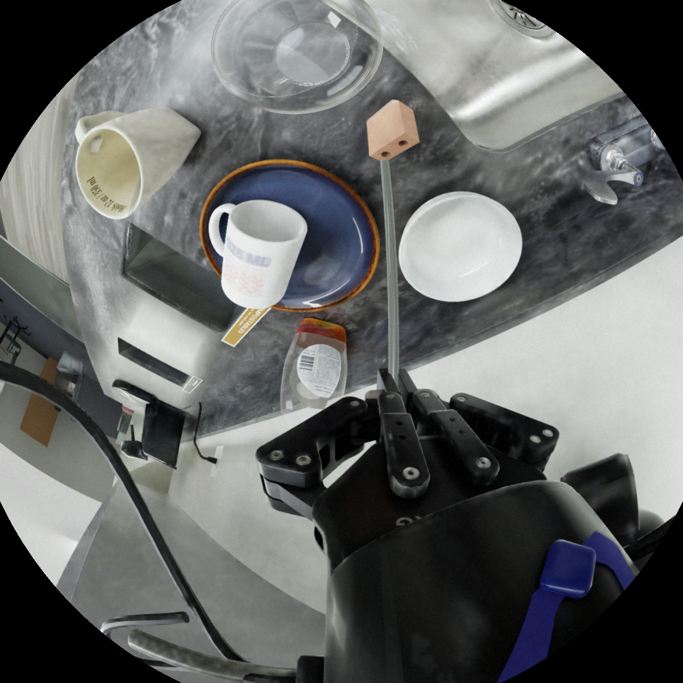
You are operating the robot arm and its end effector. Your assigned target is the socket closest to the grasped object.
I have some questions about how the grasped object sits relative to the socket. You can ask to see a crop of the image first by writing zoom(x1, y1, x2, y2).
zoom(340, 110, 440, 210)
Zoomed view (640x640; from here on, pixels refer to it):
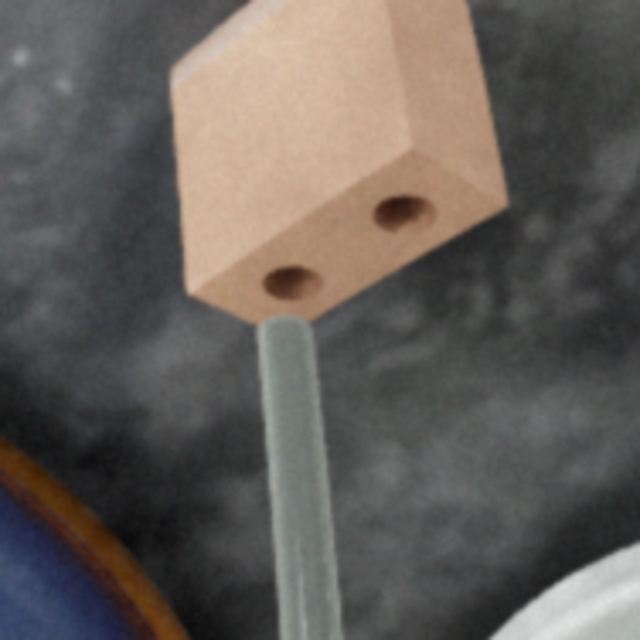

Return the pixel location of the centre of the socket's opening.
(293, 283)

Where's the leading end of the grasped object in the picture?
(284, 331)

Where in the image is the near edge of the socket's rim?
(291, 266)

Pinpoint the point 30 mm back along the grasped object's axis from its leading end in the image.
(302, 523)

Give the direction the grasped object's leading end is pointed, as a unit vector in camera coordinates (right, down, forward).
[0.00, -1.00, 0.02]

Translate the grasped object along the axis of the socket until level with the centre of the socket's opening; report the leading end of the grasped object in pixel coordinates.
(282, 312)

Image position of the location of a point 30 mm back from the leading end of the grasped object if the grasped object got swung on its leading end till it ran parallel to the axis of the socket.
(302, 534)

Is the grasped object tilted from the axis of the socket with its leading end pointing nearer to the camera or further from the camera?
Further

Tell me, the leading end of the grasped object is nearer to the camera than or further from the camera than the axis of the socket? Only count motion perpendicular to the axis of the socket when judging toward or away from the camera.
Further

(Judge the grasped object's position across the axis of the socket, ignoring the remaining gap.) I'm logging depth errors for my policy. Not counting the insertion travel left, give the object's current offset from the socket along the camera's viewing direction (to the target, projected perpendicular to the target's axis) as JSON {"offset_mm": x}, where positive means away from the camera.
{"offset_mm": 6}
